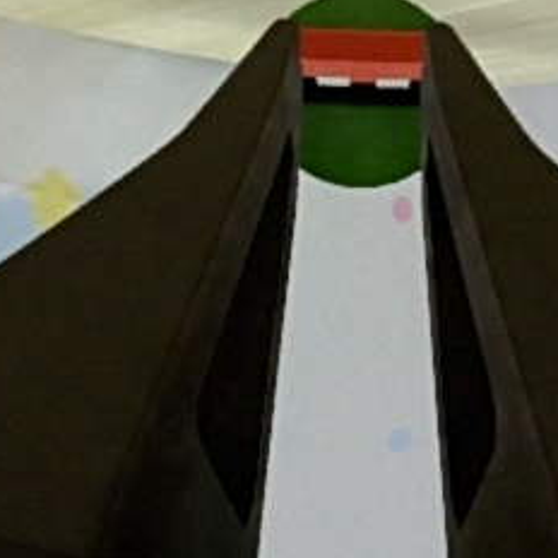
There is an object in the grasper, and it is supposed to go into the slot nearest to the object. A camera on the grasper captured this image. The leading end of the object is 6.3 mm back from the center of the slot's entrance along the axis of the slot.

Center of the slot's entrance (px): (360, 87)
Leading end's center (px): (363, 84)
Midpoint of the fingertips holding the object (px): (362, 55)
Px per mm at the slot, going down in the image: 6.2
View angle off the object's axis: 16°
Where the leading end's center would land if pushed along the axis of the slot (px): (363, 88)
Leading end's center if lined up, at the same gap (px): (360, 83)
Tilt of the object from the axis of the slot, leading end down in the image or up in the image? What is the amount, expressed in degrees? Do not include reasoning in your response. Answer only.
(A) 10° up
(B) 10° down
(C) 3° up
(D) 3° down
B
